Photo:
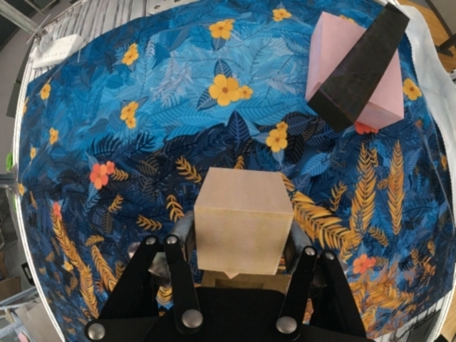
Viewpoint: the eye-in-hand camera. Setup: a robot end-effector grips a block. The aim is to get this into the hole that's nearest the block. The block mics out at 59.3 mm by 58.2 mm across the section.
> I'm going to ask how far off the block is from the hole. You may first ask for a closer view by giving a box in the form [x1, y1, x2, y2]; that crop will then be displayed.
[130, 120, 330, 320]
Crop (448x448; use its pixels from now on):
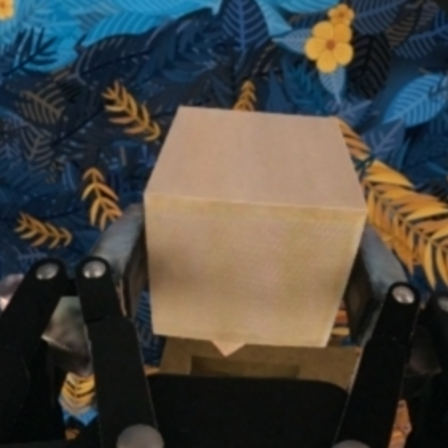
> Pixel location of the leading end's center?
(243, 284)
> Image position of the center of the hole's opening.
(241, 405)
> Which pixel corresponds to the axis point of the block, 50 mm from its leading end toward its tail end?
(255, 176)
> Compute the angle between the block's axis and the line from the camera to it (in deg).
44°
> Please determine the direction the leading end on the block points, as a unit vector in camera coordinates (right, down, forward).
[-0.05, 0.91, 0.41]
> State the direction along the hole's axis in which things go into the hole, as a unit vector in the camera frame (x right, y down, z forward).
[-0.05, 0.93, 0.38]
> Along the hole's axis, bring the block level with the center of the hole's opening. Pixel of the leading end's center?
(229, 402)
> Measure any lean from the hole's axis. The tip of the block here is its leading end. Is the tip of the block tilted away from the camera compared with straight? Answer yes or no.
yes
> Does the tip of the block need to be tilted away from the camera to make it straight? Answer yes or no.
no
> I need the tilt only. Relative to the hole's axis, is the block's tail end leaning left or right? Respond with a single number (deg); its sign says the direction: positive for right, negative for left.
+1
